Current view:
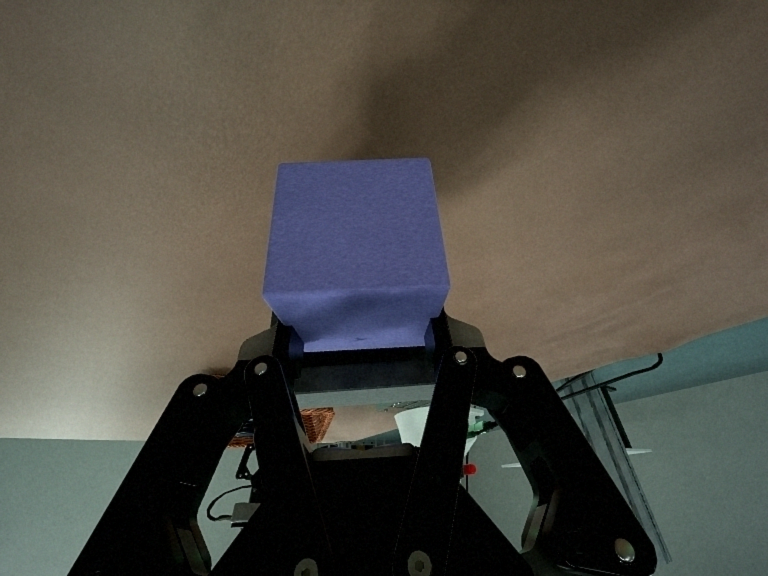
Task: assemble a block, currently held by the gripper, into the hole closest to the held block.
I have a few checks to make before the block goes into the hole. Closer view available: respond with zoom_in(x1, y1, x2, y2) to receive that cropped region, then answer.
zoom_in(230, 170, 500, 440)
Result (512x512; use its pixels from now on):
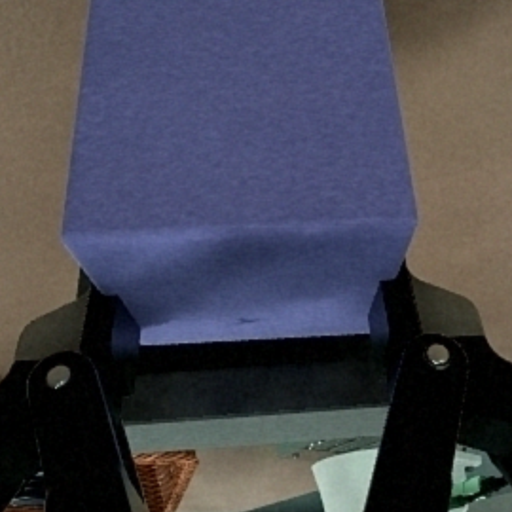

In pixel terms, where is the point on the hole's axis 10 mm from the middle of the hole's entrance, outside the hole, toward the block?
(224, 248)

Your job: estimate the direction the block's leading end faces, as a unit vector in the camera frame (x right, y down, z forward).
[0.00, 0.45, 0.89]

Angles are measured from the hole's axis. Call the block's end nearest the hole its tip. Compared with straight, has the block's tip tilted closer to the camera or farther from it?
Farther from the camera.

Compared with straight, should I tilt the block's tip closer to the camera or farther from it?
Closer to the camera.

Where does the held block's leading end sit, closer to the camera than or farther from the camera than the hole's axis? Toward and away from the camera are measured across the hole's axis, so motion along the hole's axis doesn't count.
farther

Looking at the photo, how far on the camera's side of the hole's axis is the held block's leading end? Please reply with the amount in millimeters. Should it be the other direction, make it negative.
-2.4

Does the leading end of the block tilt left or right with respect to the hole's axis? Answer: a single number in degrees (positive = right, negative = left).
0

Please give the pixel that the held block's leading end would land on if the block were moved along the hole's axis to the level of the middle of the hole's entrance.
(257, 253)

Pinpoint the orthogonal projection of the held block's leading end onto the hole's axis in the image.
(224, 249)

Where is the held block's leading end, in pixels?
(254, 236)

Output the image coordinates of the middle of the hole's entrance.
(228, 266)

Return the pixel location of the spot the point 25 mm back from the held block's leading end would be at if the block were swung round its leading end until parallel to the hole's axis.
(247, 182)
